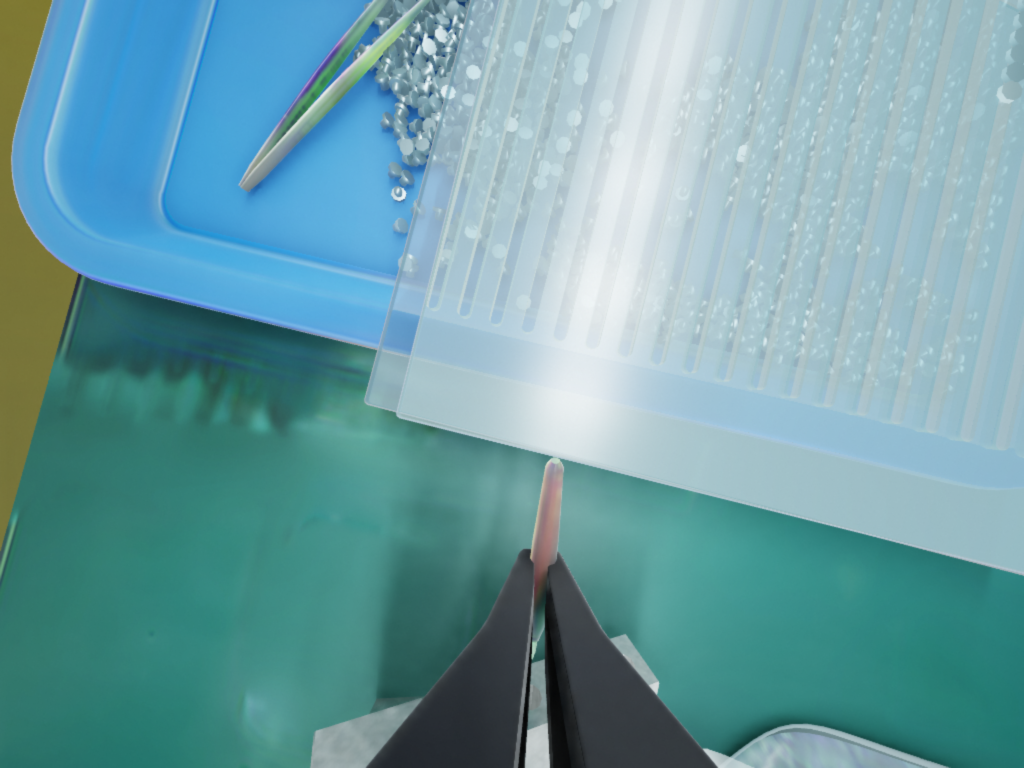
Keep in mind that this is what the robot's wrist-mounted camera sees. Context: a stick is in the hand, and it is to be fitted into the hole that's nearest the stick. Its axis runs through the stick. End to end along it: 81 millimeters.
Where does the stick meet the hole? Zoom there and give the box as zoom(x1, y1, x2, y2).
zoom(430, 558, 640, 768)
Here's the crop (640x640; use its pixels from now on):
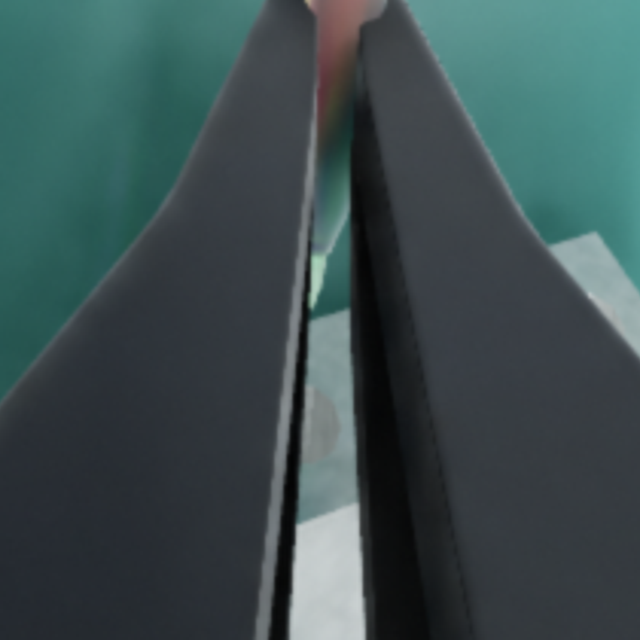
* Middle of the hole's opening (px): (301, 423)
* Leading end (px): (308, 304)
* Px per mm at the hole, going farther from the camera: 10.3
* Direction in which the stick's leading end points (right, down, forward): [-0.03, 0.84, 0.55]
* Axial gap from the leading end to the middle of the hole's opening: 1.2 cm
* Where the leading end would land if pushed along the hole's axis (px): (301, 391)
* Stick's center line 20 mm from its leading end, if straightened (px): (321, 143)
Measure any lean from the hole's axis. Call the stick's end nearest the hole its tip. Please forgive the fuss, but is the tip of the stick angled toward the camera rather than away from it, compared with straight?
No
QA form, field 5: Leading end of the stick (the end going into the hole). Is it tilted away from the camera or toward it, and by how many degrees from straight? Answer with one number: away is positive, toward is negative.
16°
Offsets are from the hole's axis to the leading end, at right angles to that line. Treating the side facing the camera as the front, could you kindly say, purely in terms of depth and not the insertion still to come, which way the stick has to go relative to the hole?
Toward the front
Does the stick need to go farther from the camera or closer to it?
Closer to the camera, by 3 mm.
